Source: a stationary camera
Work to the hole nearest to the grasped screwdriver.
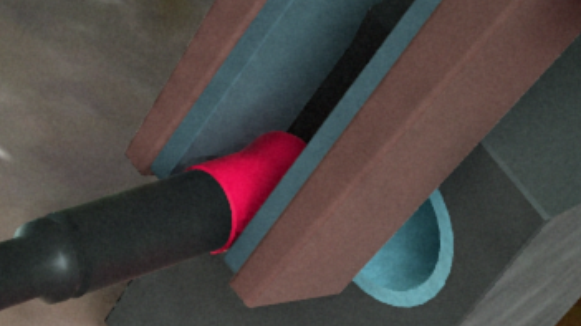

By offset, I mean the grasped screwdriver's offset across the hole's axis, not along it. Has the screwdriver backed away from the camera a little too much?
Yes
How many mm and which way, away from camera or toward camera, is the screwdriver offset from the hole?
4 mm away from the camera.
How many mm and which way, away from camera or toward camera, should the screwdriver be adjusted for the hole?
4 mm toward the camera.
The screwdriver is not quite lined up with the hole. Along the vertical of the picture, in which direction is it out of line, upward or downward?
Upward
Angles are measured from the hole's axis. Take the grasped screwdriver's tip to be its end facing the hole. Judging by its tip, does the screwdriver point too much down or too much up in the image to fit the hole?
down
